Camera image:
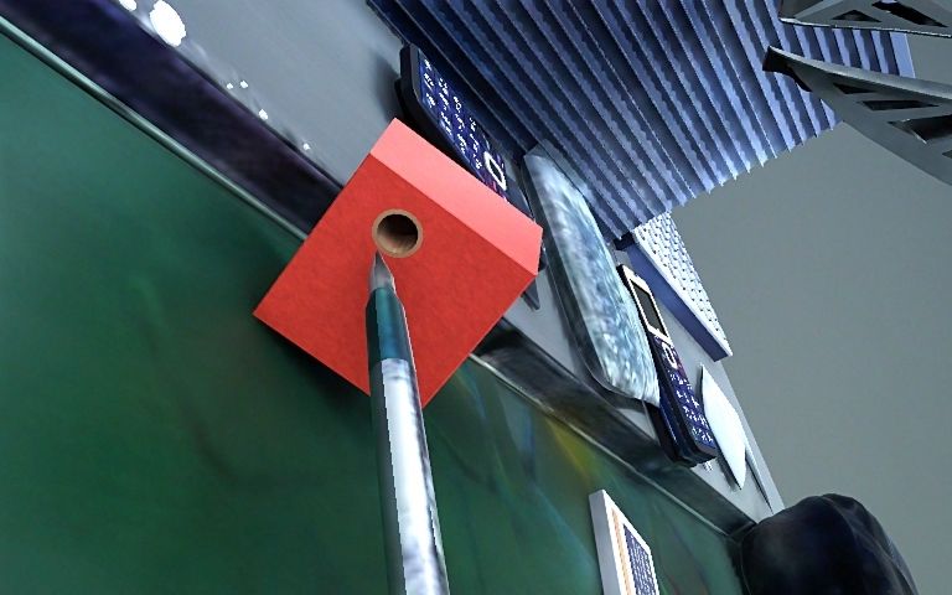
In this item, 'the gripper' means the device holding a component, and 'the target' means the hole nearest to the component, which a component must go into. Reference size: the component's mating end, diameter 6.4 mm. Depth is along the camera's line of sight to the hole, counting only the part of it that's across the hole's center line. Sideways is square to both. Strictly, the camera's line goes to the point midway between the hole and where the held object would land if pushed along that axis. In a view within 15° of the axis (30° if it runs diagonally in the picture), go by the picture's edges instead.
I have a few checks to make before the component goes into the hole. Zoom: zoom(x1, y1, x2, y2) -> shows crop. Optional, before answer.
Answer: zoom(300, 170, 440, 310)
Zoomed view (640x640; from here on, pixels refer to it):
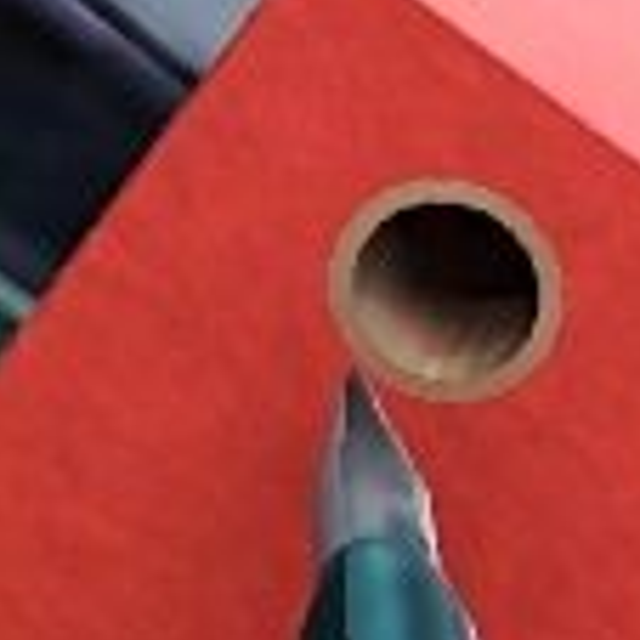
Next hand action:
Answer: Swing the component's rear end 17.1 deg to the left and 3.2 deg nearer to the camera, pivoting on its leading end. Shift the component 0.27 cm to the right and 0.60 cm nearer to the camera. Then push it straight in.
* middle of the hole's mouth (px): (445, 291)
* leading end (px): (352, 372)
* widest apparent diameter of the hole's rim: 192 px
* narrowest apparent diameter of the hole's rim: 175 px
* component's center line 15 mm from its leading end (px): (369, 511)
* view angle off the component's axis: 31.4 deg
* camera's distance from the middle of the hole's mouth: 27.6 cm
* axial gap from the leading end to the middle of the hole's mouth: 0.30 cm
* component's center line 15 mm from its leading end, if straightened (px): (302, 469)
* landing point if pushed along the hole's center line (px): (362, 354)
